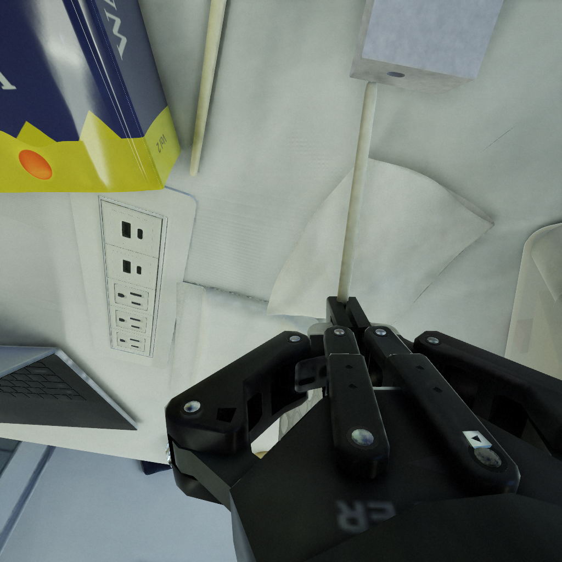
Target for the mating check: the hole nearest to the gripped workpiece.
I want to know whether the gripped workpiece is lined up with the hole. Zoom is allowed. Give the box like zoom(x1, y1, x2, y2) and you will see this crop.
zoom(310, 50, 410, 150)
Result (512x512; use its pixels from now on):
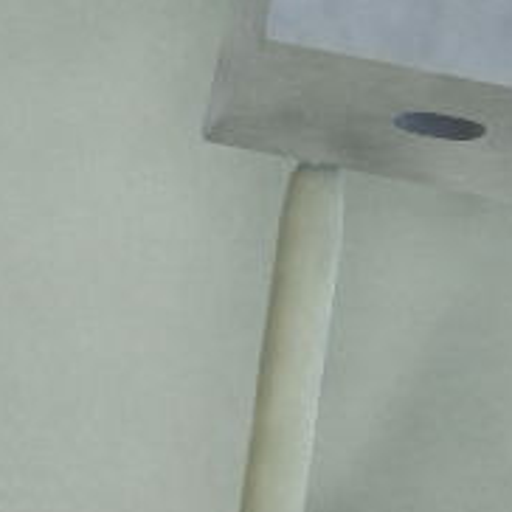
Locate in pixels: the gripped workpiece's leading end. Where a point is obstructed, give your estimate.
[318, 164]
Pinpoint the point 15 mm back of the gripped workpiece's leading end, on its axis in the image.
[285, 408]
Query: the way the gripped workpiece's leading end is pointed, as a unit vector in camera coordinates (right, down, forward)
[0.00, -0.83, -0.56]
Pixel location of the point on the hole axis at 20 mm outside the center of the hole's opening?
[350, 457]
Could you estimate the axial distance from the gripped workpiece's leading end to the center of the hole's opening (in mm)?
2.7 mm
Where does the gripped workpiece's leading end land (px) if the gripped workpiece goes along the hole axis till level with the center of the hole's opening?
[329, 117]
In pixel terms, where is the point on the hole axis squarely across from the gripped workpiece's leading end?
[426, 174]
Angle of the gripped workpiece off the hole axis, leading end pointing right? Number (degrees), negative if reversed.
-7
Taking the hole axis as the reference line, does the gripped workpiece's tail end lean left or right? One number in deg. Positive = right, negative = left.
+7
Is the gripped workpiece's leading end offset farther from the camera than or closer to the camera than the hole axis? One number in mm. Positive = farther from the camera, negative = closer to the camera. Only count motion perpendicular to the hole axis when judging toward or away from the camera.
+1.5
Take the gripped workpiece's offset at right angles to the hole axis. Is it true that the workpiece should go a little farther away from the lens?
No
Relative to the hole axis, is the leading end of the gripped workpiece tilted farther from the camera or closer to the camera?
Closer
